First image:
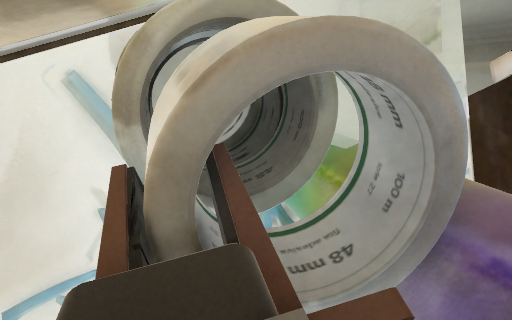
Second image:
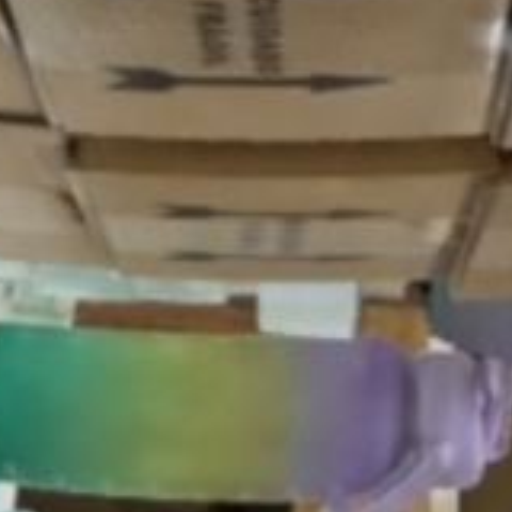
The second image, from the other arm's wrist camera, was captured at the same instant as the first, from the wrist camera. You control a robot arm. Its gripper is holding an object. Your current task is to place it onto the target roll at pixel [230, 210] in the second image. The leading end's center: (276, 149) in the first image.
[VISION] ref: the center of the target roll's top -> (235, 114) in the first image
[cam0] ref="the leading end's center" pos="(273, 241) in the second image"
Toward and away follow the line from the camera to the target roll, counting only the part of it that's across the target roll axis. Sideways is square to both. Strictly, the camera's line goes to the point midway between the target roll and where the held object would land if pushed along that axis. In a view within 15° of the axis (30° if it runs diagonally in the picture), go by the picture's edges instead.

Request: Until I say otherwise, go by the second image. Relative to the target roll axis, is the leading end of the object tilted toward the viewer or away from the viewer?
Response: away

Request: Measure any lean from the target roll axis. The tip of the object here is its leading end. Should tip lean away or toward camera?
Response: toward

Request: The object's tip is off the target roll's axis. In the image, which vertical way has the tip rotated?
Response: Up

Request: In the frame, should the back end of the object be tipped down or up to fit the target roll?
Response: up
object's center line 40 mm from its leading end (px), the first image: (315, 192)
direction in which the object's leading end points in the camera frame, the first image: [-0.25, -0.37, 0.89]
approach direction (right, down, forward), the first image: [-0.26, -0.27, 0.93]
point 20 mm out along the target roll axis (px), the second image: (268, 211)
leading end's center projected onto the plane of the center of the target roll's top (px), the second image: (229, 240)
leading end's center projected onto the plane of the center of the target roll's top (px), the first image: (262, 138)

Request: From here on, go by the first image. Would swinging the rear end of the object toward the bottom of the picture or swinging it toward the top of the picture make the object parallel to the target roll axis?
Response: up

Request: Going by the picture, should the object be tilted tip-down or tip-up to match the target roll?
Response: tip-down
